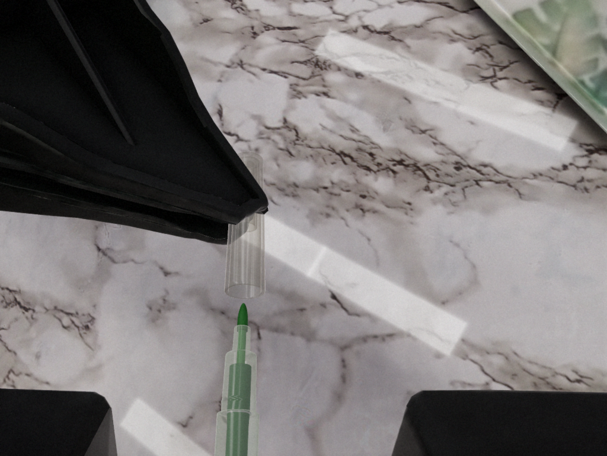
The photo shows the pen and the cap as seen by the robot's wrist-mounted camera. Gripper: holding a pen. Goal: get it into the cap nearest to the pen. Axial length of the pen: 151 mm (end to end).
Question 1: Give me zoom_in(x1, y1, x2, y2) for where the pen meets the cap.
zoom_in(130, 230, 320, 420)
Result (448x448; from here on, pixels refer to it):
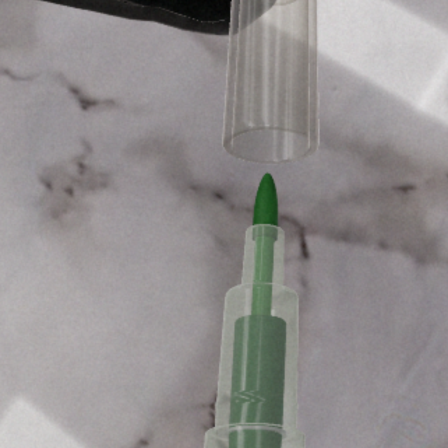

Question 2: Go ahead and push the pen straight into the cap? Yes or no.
No. Move the pen 3.2 mm away from the camera. Then push it straight in.

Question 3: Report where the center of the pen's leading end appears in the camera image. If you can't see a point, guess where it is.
(267, 172)

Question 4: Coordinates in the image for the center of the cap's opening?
(270, 146)

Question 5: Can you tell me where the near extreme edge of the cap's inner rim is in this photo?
(271, 130)

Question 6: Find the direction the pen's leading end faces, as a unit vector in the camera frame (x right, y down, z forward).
[0.00, -0.88, 0.48]

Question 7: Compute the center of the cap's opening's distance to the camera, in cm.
16.4 cm

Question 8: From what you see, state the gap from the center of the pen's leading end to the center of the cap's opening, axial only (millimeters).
4.4 mm

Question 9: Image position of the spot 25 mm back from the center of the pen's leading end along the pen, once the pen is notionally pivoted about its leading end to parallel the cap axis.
(262, 413)

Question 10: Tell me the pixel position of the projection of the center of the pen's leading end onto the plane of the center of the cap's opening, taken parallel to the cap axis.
(268, 134)
